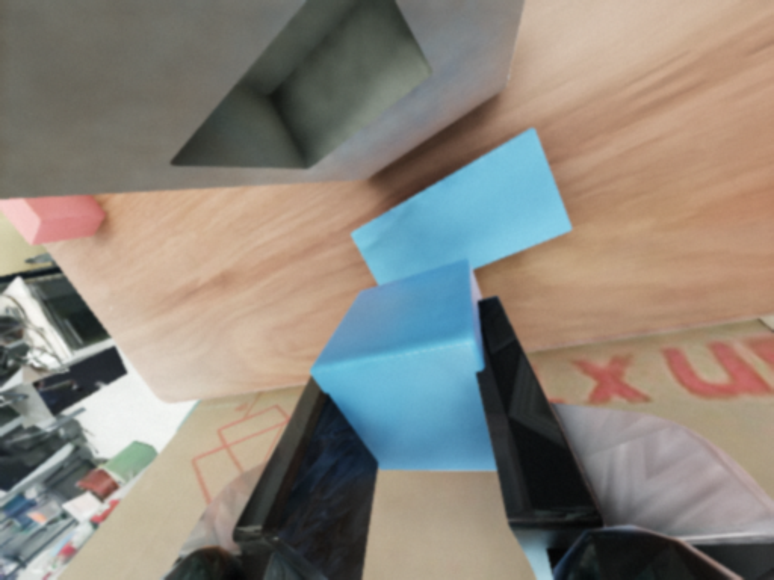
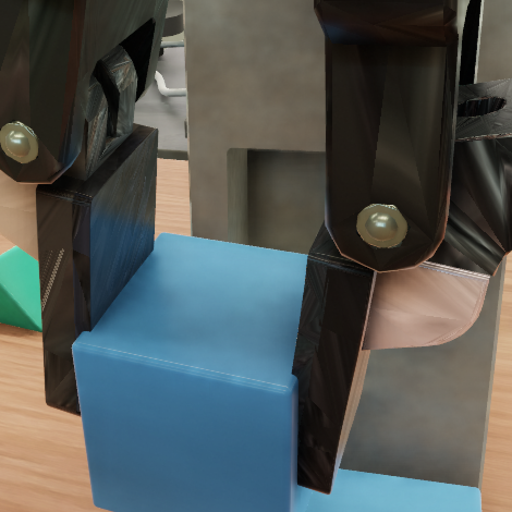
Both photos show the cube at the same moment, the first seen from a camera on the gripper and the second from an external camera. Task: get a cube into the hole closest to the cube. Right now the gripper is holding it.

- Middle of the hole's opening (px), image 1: (321, 111)
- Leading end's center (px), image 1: (397, 306)
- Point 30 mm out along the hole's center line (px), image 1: (404, 273)
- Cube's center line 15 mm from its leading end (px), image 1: (424, 362)
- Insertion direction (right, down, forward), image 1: [-0.46, -0.86, -0.20]
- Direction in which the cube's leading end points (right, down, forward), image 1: [-0.41, -0.83, -0.37]
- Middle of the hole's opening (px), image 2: (316, 238)
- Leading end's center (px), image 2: (252, 324)
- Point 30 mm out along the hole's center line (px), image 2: (288, 309)
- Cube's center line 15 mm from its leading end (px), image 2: (219, 384)
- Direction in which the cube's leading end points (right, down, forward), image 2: [0.38, -0.49, 0.79]
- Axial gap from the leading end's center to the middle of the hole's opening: 35.8 mm
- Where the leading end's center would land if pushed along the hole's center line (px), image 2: (291, 237)
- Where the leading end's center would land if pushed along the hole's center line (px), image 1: (302, 129)
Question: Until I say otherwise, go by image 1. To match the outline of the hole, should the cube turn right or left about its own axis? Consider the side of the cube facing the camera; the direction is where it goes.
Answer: Left
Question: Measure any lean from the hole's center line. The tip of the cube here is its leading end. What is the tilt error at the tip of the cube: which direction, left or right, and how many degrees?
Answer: Right, 2°
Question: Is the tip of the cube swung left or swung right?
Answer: It's swung right.
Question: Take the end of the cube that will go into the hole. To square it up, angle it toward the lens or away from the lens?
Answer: Away from the lens
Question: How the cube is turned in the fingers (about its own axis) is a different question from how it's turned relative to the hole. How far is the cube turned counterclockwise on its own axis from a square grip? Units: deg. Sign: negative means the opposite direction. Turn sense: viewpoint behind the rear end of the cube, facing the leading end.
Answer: 6
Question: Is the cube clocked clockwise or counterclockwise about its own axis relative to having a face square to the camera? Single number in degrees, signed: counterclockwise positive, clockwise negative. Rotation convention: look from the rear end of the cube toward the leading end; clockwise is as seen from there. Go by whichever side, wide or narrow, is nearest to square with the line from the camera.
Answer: 25
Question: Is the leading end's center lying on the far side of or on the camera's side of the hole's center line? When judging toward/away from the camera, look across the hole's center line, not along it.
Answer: Far side
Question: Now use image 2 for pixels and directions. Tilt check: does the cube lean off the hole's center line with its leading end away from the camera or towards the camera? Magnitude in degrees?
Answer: 10° towards
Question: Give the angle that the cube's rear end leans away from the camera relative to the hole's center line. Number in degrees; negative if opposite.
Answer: 10
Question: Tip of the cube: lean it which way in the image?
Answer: Left
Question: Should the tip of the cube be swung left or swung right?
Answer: It should be swung left.
